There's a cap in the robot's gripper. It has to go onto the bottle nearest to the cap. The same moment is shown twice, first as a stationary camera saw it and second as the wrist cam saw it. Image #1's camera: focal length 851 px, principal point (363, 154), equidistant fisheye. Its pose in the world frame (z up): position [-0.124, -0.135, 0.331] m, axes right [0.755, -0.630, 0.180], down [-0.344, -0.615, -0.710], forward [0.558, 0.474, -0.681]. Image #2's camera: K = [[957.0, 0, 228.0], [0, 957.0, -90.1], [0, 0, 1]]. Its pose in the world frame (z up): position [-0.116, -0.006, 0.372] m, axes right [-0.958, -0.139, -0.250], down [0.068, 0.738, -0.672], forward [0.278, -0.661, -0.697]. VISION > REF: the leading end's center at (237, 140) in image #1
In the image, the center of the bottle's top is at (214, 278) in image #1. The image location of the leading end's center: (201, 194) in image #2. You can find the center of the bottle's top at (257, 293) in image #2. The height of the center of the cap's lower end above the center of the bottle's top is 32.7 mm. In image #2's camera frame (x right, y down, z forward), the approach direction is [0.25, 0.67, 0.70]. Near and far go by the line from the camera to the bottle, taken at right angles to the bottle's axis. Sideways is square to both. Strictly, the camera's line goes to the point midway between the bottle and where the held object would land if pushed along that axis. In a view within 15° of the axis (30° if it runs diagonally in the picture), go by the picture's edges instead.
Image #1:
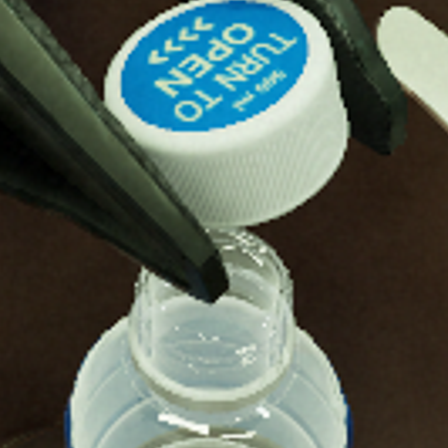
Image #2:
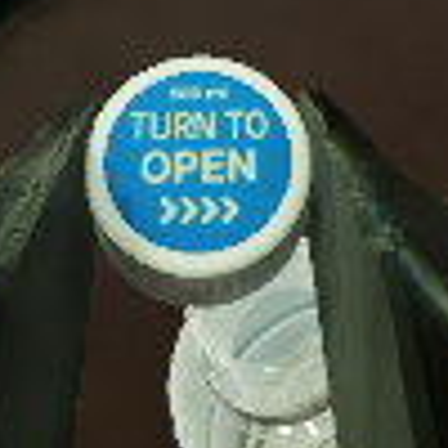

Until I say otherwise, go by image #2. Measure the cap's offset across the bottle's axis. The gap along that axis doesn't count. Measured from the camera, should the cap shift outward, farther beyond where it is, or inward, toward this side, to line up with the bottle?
Inward

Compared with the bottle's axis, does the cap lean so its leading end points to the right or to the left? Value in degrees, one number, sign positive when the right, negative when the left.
-8

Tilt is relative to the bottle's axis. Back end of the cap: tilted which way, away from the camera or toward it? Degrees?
Toward the camera, 15°

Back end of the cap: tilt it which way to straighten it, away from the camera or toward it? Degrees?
Away from the camera, 15°
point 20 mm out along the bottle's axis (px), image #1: (221, 197)
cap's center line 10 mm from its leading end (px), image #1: (221, 88)
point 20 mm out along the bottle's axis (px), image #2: (227, 242)
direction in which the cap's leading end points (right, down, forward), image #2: [0.00, 0.57, 0.82]
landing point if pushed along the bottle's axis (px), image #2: (253, 285)
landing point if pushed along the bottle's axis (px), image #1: (223, 281)
